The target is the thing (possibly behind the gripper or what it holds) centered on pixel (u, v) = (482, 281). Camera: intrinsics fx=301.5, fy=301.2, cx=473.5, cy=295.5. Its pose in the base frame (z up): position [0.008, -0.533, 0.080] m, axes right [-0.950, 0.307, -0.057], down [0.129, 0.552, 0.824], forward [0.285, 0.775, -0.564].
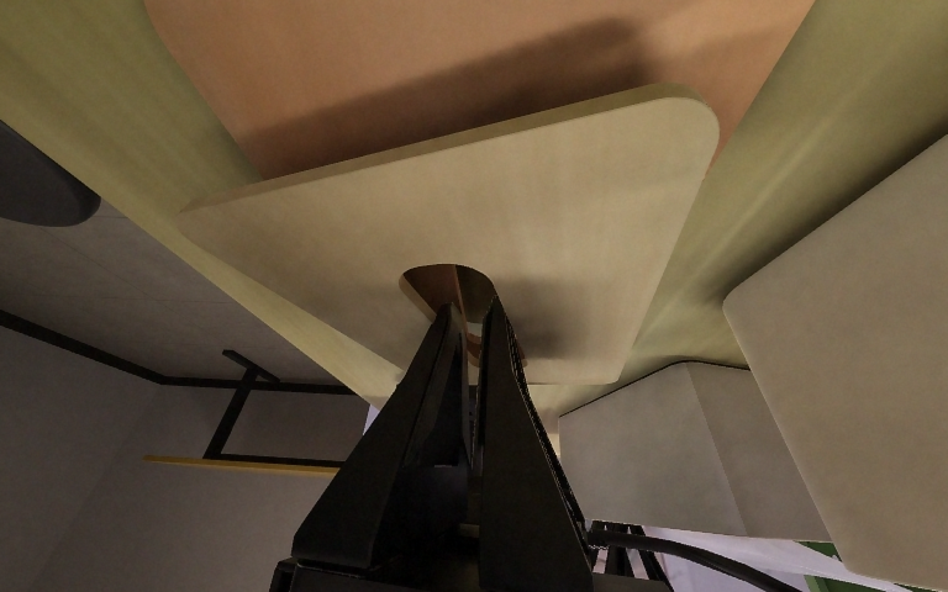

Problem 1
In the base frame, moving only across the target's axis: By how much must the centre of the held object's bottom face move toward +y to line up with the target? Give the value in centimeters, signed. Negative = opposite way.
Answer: -1.2
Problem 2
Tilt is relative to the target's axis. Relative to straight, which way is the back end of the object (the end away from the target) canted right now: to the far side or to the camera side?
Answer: Far side
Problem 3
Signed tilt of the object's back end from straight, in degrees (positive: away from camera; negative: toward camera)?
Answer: +5°
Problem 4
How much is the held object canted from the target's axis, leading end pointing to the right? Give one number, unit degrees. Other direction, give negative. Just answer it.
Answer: 0
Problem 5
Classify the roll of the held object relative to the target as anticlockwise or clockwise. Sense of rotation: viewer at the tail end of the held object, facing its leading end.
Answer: Anticlockwise
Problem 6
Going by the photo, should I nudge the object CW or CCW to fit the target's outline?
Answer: Nudge it 12° CW.
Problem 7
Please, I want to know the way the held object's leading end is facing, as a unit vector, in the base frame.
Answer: [-0.03, -0.08, -1.00]
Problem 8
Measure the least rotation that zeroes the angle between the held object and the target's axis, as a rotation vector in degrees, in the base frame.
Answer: [4, -2, 0]
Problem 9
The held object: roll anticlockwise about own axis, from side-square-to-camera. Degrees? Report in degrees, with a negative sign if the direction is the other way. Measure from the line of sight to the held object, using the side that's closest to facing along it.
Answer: 17
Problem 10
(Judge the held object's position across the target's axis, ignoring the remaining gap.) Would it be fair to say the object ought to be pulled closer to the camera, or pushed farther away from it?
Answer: pulled
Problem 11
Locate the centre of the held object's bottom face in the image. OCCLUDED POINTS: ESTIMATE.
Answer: (479, 325)
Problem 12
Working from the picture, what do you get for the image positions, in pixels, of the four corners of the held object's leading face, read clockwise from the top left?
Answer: (164, 205), (731, 63), (614, 376), (428, 378)
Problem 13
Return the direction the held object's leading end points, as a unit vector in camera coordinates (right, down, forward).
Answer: [0.07, -0.87, 0.49]
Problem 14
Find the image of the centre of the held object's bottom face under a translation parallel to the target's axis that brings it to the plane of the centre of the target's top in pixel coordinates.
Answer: (481, 298)
